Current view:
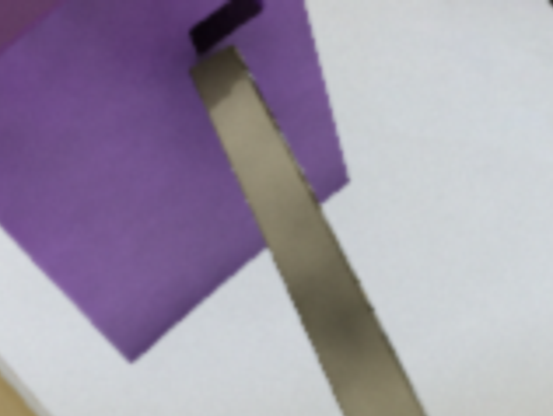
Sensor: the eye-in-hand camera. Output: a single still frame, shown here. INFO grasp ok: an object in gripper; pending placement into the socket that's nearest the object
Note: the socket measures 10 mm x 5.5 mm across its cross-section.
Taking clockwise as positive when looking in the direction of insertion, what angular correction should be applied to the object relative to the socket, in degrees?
12°

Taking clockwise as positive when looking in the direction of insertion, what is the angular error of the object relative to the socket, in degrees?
-12°

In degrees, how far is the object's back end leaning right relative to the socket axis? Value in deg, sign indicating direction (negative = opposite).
-17

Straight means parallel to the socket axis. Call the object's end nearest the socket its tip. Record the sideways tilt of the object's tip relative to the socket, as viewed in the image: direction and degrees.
Right, 17°

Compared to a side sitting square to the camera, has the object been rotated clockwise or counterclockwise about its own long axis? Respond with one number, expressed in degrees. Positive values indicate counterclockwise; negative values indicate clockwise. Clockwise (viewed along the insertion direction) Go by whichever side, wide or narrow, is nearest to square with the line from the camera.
9

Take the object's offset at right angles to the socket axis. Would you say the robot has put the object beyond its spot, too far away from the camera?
Yes
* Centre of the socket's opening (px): (227, 19)
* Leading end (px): (213, 60)
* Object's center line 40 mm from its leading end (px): (341, 325)
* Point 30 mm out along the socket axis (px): (392, 158)
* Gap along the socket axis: 2.2 mm
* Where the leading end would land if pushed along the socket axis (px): (203, 51)
